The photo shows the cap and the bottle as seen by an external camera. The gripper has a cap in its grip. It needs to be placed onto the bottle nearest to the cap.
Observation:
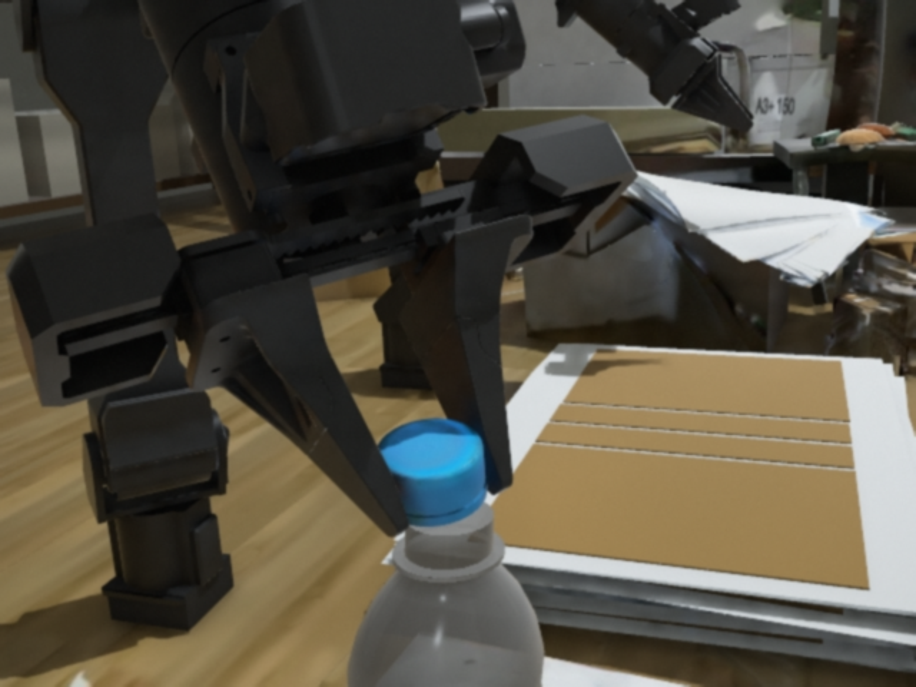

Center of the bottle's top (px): (449, 514)
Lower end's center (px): (432, 491)
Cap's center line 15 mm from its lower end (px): (428, 449)
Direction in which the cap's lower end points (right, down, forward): [0.07, 0.88, 0.48]
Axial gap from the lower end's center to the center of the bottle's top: 6.8 mm
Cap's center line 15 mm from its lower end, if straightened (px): (430, 444)
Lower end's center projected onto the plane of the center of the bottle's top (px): (434, 513)

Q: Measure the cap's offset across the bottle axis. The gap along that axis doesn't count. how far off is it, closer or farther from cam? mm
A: farther, 1.7 mm

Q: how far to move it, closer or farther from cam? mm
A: closer, 1.7 mm

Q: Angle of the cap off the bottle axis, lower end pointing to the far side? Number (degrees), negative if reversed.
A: 12

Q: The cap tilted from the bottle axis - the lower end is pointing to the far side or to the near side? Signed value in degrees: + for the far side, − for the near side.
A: 12

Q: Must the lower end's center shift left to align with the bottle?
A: No

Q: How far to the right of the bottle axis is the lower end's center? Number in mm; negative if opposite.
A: -4.5

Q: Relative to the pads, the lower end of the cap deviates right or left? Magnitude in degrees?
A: Right, 1 degree
